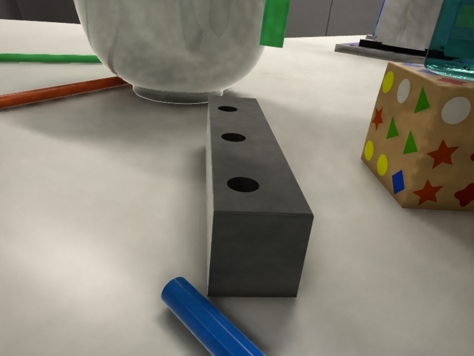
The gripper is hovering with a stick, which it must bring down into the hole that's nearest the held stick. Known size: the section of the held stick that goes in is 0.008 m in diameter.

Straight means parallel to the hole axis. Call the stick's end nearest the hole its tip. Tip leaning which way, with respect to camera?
Toward the camera.
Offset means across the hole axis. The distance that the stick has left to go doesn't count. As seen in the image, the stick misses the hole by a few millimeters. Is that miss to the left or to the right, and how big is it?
To the right, 9.9 mm
